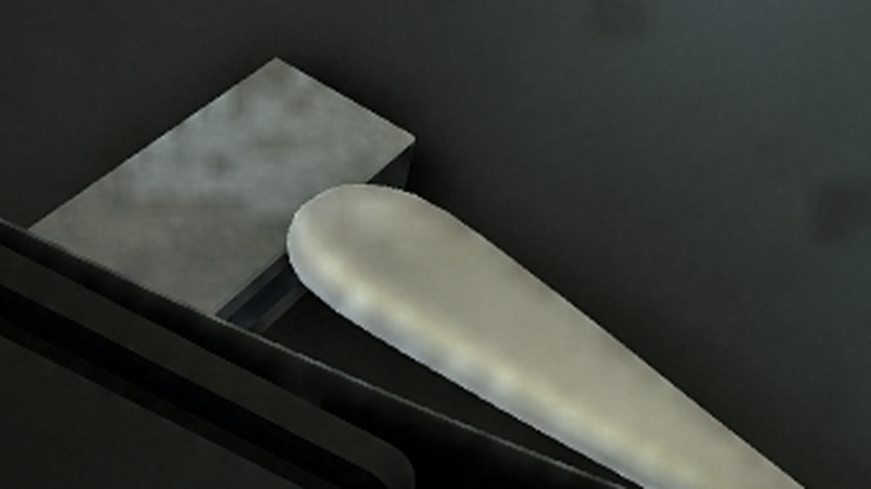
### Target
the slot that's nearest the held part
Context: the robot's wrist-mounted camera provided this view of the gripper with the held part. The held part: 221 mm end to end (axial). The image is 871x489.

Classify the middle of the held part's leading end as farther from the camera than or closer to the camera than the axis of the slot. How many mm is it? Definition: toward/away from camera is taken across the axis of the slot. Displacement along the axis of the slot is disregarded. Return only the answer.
6.5 mm closer
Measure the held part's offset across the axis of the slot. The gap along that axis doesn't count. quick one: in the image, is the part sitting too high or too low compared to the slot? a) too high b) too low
a
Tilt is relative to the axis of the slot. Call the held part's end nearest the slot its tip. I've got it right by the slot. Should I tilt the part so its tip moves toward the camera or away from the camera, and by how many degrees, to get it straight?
Tip toward the camera, 3.3°
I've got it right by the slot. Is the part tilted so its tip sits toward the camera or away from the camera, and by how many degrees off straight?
Tip away from the camera, 3.3°
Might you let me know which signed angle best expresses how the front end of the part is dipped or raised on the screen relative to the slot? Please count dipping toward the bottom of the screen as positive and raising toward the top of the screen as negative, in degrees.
-4.0°
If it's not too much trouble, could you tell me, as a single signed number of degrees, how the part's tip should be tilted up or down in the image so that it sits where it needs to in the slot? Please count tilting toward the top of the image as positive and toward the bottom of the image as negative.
-4.0°
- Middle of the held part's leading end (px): (309,203)
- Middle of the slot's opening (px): (261,303)
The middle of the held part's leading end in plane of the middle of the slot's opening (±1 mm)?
Yes
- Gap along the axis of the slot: 0.7 mm
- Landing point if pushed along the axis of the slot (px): (304,200)
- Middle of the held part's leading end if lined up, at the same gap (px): (266,305)
